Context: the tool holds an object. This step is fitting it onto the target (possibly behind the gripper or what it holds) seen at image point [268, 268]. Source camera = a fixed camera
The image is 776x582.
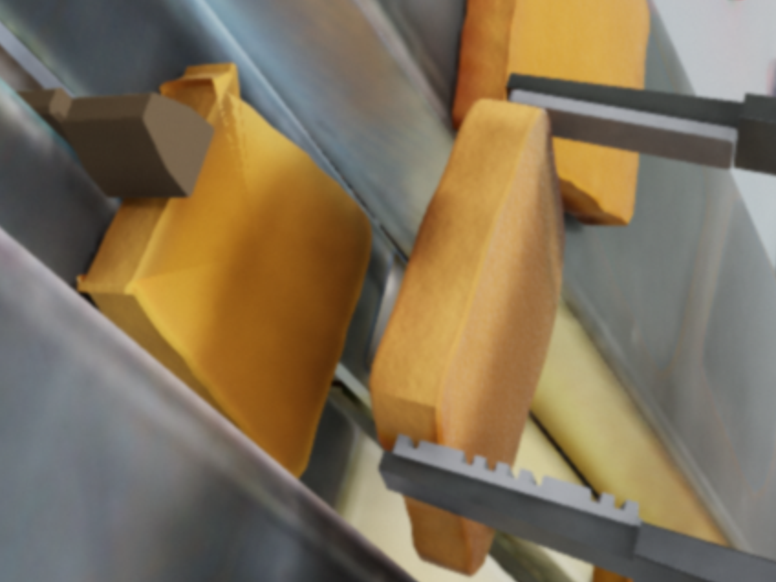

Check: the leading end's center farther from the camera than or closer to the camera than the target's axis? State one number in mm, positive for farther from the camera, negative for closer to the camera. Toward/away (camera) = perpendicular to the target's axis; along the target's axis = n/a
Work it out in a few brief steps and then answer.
Leading end at (450,324), target at (268,268)
Gap along the axis ≈ 30.8 mm
Pushed straight on, it lands at (325,317)
Its miss has a component of 59.2 px farther from the camera
Scale that way ≈ 2.42 px/mm
Offset = 59.2 / 2.42 = 24.5 mm
Answer: 24.5
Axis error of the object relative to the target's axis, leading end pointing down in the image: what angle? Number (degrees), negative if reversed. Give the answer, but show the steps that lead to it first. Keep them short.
Leading end at (450,324)
10 mm back along its center line: (496,335)
If it were straight, that would be at (494,326)
The difference has a component of 9.0 px down in the image
At about 4.82 px/mm, that's 9.0 / 4.82 = 1.9 mm
Its tail end leans asin(1.9 / 10) = 11° that way, so its leading end points up in the image
Answer: -11
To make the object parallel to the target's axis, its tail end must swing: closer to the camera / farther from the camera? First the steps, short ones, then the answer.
If it were straight, the object would be seen about 64° from end-on
It's seen about 77° from end-on
Its tail end leans 77 - 64 = 13° farther from the camera, so its leading end points closer to the camera
Answer: Closer
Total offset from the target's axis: 26.4 mm
